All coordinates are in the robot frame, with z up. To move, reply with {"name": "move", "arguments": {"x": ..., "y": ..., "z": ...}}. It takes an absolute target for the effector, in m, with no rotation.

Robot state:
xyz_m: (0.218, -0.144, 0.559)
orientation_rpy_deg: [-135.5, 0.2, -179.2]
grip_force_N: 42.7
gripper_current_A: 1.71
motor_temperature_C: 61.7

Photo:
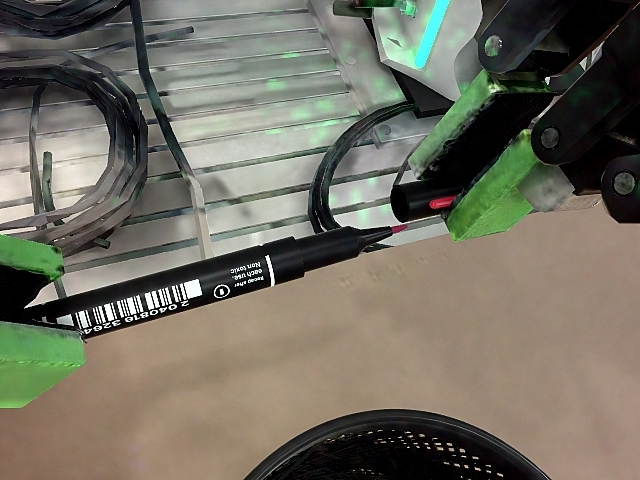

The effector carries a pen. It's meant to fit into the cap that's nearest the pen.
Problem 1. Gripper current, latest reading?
1.71 A
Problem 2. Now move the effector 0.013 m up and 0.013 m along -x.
{"name": "move", "arguments": {"x": 0.205, "y": -0.144, "z": 0.572}}
